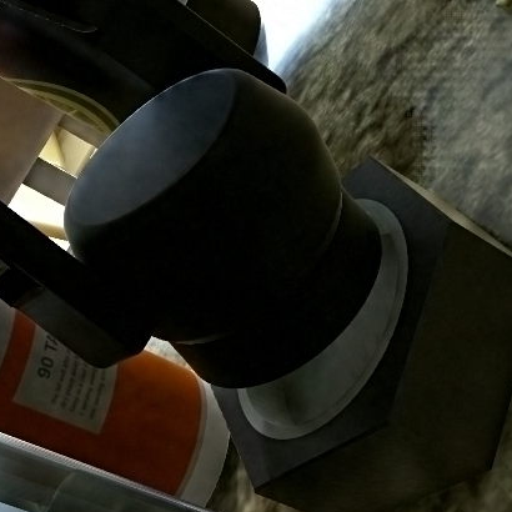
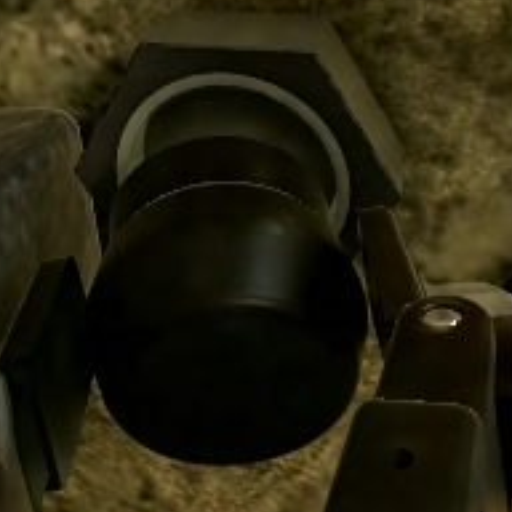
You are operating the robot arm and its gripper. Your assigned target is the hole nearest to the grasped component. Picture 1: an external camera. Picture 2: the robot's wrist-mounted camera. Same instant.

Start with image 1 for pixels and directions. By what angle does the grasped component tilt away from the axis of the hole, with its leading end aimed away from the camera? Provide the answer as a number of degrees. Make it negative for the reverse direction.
7
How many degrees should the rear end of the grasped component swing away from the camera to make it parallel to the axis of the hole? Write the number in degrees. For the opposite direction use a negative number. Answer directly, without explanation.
7
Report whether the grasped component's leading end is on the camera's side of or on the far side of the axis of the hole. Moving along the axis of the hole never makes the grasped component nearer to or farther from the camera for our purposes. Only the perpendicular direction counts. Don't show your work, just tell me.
camera's side
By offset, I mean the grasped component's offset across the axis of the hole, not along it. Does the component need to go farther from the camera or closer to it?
Farther from the camera, by 3.2 mm.
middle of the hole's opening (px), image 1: (313, 314)
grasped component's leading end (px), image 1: (279, 291)
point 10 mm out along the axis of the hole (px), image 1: (277, 295)
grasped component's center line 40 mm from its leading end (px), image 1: (157, 156)
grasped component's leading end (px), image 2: (219, 224)
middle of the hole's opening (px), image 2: (229, 184)
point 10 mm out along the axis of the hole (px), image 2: (219, 206)
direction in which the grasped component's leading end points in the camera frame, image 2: [-0.04, -0.50, 0.86]
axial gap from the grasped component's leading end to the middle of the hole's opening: 11.8 mm
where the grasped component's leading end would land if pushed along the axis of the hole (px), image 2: (230, 197)
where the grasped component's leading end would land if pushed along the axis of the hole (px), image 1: (323, 313)
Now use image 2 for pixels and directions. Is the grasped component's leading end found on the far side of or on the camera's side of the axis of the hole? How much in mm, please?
far side, 3.0 mm
